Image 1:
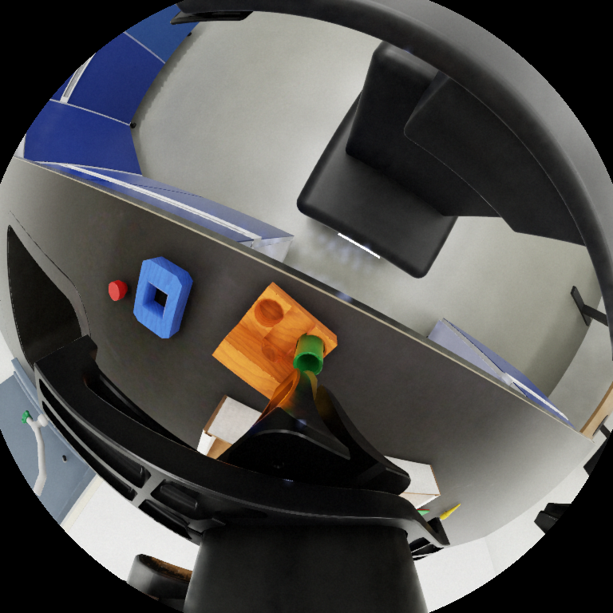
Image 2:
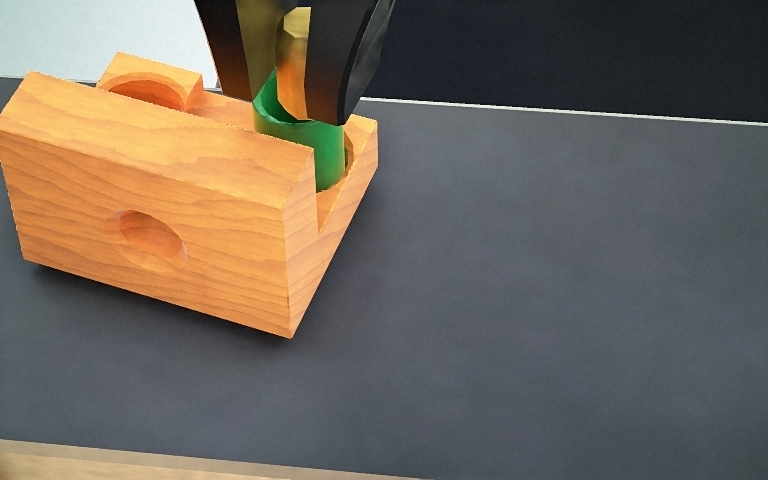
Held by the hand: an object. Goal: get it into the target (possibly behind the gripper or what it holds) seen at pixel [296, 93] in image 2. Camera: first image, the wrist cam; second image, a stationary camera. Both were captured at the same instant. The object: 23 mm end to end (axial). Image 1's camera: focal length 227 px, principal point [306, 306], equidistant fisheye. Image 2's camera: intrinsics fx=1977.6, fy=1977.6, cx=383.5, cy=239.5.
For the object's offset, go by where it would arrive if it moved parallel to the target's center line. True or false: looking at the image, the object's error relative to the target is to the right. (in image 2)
True
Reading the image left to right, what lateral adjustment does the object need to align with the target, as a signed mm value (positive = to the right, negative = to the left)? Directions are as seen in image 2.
-2.0 mm
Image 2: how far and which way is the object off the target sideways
2.0 mm right
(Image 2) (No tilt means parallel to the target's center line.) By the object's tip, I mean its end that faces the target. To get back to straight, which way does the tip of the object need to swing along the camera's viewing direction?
Toward the camera
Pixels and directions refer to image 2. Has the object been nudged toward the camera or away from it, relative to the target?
Toward it
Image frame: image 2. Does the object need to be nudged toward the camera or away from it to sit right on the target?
Away from it
